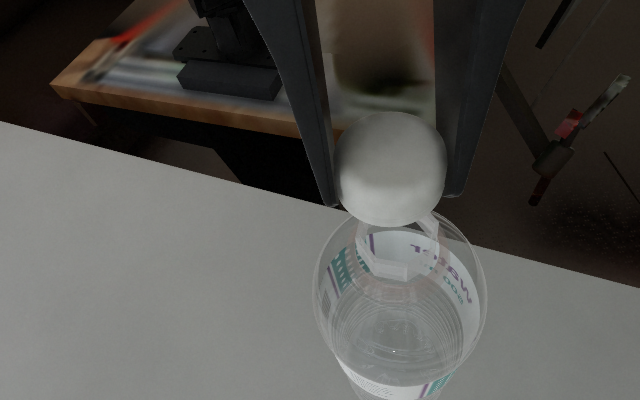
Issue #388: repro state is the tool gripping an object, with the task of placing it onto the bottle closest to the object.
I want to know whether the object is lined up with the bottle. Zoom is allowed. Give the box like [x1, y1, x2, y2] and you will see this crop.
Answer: [260, 120, 500, 360]
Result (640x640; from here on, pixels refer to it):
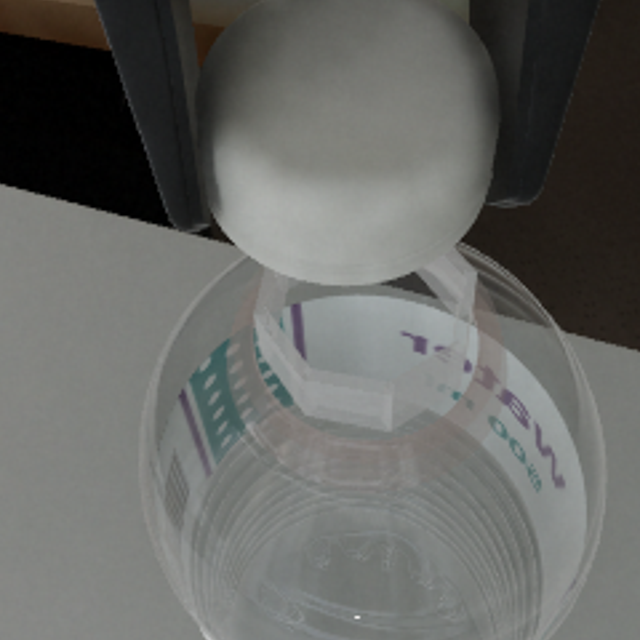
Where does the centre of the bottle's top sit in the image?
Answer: (363, 292)
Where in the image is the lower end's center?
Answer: (342, 158)
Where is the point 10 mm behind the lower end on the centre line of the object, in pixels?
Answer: (343, 97)
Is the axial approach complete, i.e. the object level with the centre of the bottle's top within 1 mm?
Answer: no
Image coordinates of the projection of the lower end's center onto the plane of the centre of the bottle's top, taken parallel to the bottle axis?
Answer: (343, 222)
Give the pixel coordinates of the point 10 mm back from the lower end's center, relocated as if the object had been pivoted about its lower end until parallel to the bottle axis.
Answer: (341, 93)
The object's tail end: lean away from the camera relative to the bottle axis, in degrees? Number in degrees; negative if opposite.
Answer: -2
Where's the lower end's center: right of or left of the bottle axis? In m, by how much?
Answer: left, 0.0021 m
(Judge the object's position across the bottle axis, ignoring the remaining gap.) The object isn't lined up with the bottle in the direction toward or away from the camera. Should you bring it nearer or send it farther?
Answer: Nearer
